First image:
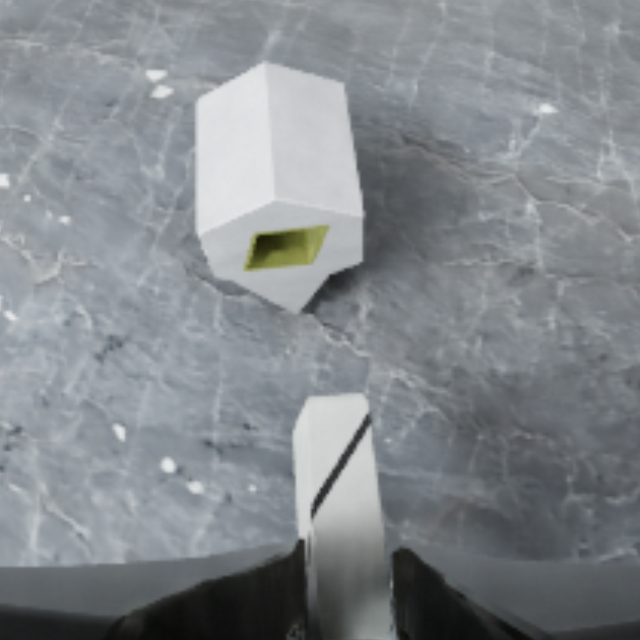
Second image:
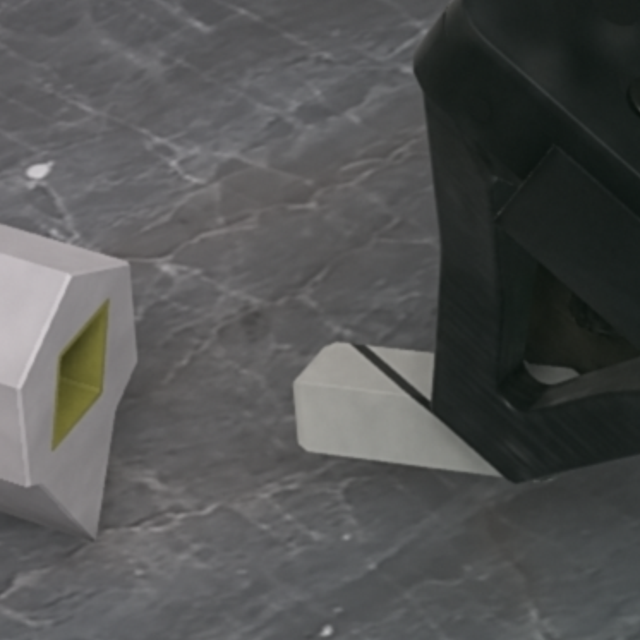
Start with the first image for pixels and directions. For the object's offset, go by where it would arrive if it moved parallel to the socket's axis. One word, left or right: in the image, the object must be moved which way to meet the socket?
left
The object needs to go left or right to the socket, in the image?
Left
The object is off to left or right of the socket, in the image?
Right
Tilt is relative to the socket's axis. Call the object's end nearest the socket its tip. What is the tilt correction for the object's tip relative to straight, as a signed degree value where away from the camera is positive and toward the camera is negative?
-13°
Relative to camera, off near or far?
Near
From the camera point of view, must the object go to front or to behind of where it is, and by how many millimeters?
To behind, 4 mm
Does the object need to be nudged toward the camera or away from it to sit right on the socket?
Away from it
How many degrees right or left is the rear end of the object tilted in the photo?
2° left.
